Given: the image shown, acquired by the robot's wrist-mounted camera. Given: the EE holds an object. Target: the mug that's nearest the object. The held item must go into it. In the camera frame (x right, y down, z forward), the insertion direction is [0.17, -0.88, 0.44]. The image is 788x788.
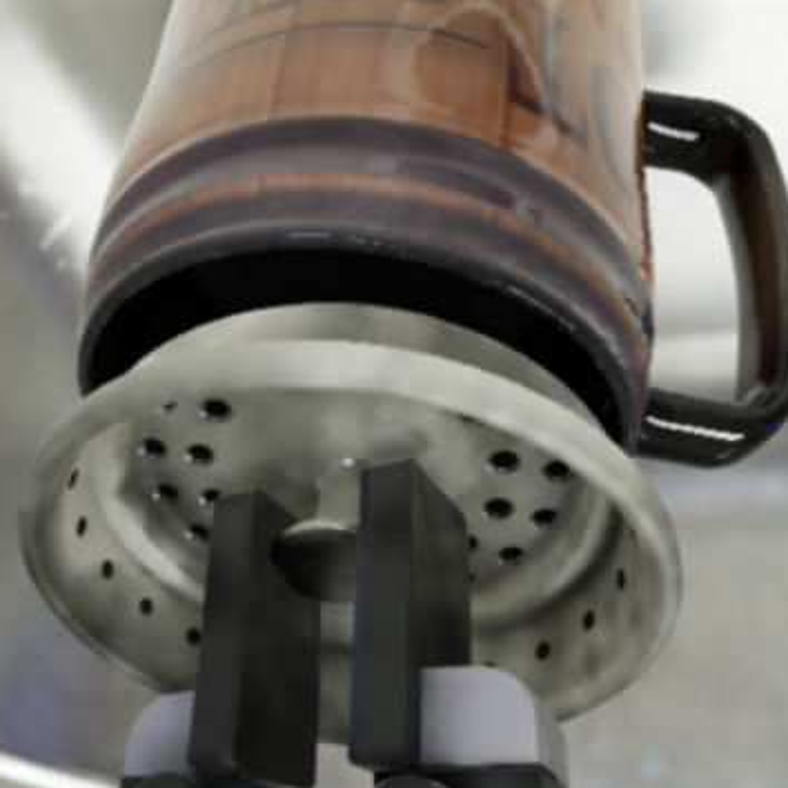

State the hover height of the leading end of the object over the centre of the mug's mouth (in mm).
9.3 mm
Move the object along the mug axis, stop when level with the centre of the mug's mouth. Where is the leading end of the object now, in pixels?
(356, 425)
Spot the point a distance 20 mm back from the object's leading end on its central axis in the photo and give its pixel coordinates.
(332, 591)
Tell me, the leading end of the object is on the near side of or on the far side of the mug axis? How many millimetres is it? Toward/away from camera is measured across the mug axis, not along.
Near side, 6.1 mm
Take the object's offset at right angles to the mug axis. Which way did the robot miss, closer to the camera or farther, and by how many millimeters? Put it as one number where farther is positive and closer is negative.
-6.1 mm
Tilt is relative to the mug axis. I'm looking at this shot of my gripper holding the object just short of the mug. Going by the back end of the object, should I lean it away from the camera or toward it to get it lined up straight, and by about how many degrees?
Away from the camera, 11°
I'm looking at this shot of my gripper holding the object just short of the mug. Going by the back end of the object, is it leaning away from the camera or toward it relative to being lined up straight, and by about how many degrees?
Toward the camera, 11°
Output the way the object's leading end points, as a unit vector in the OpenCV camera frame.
[0.16, -0.78, 0.60]
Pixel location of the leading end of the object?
(348, 478)
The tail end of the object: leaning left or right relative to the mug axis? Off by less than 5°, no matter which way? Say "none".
none
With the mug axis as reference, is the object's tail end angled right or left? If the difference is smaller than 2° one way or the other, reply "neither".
neither
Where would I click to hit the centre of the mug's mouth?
(343, 446)
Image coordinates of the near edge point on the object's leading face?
(376, 297)
